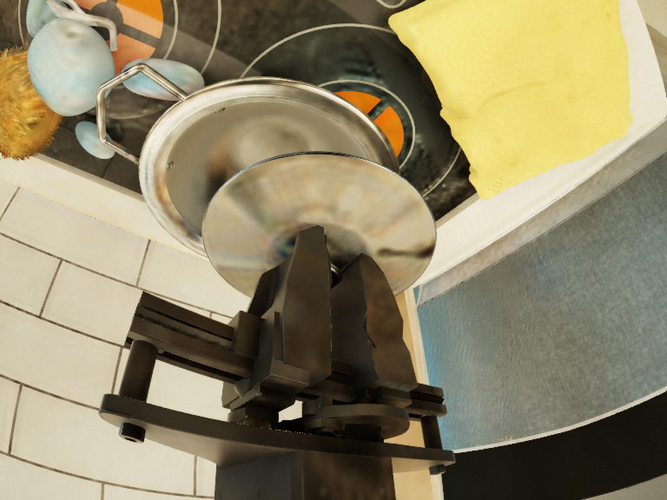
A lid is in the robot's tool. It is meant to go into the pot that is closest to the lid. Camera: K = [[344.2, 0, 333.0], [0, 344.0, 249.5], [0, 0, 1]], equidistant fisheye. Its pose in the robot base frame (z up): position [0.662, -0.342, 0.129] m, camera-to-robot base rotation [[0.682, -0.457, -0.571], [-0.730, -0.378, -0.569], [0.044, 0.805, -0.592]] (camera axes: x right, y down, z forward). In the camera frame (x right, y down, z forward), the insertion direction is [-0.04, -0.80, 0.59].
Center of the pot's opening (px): (266,201)
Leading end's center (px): (318,252)
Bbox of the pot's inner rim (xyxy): [156, 99, 380, 265]
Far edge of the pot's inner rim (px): (269,265)
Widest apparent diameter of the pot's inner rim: 226 px
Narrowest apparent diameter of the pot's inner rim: 163 px
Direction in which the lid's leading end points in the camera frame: [-0.01, -0.75, 0.66]
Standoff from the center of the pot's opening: 21.9 mm
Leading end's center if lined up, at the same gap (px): (262,247)
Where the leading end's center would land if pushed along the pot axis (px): (317,206)
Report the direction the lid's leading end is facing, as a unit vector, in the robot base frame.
[-0.04, -0.09, -1.00]
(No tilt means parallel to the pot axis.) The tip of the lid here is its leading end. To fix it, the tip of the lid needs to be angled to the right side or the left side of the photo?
It needs to be angled to the left side.
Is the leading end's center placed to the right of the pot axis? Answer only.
Yes
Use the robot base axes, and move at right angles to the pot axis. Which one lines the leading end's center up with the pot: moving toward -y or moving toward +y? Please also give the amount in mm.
17.1 mm +y
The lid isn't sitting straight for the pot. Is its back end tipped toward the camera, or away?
Toward
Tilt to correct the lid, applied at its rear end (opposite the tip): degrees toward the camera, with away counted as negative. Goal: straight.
-5°
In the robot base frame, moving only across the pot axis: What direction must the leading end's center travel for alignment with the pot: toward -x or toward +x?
-x
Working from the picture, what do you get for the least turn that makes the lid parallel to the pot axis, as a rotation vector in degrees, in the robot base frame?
[5, -2, 0]
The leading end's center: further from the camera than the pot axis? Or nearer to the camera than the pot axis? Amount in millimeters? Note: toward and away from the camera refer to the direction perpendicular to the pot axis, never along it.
1.8 mm further
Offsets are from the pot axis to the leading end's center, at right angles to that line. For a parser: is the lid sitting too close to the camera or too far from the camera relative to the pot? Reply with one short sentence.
It is too far from the camera.
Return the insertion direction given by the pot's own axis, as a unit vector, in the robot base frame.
[0.00, 0.00, -1.00]
